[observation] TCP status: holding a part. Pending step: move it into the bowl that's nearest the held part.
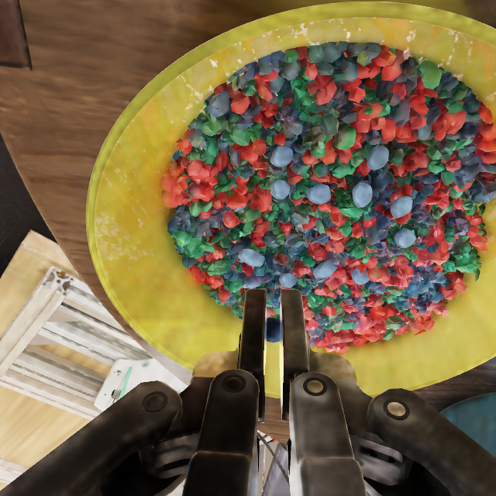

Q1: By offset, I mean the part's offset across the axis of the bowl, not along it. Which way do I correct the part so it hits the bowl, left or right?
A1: right
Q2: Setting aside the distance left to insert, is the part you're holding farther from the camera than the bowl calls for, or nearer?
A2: Farther
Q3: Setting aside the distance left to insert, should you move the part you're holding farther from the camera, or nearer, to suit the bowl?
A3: Nearer
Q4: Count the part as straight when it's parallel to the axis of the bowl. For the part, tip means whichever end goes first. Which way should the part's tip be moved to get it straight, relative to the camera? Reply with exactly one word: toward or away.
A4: toward
